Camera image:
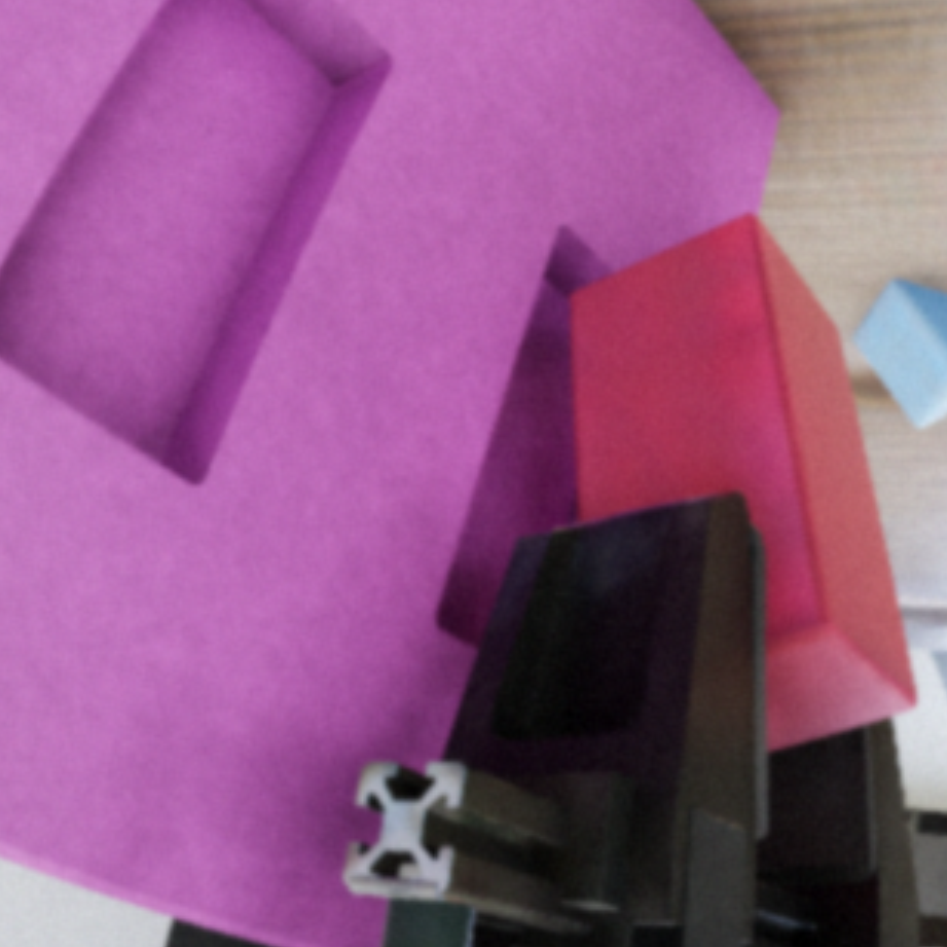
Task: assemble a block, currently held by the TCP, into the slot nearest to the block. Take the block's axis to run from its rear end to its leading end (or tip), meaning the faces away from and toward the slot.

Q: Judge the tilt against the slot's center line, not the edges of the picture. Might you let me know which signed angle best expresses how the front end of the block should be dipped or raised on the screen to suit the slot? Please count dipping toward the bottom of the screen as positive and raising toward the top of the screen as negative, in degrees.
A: -13.8°
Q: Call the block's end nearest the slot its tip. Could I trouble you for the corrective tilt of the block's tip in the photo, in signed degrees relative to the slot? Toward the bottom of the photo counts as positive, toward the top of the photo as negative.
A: -13.8°
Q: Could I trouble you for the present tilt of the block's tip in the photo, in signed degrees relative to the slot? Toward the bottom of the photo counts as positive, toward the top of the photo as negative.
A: +13.8°
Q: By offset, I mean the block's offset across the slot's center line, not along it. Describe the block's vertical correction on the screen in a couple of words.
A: Move it up
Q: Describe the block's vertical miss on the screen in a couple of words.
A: Too far down
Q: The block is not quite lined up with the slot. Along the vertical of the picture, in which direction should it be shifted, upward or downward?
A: Upward
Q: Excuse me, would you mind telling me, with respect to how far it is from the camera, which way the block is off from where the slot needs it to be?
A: Too near the camera
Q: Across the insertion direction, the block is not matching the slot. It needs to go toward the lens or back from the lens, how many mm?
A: Back from the lens, 1.7 mm.
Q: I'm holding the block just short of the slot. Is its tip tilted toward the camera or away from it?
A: Toward the camera.
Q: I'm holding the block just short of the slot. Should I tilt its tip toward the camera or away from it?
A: Away from the camera.
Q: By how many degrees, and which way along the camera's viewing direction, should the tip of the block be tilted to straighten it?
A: 13.8° away from the camera
